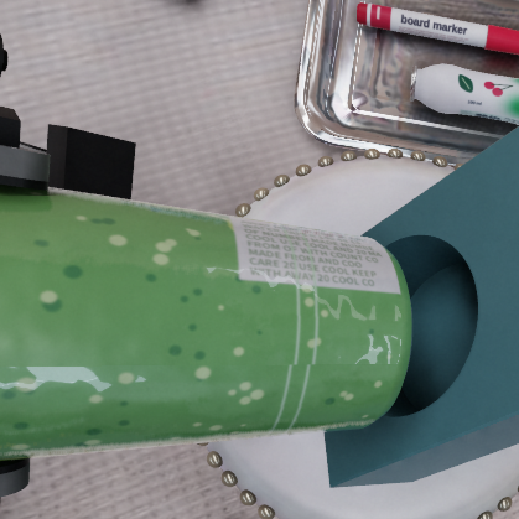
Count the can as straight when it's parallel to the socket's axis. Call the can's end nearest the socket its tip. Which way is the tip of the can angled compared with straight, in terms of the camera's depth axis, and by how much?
Toward the camera, 17°
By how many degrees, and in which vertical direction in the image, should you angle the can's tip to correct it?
13° down
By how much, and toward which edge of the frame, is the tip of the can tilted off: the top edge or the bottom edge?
13° toward the top edge
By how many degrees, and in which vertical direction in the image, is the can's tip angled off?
13° up
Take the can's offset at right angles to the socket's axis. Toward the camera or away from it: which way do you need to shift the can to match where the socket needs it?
Away
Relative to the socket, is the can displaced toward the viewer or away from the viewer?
Toward the viewer
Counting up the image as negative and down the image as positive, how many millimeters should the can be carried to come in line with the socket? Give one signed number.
-5.2 mm
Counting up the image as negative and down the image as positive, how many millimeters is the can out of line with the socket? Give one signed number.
+5.2 mm
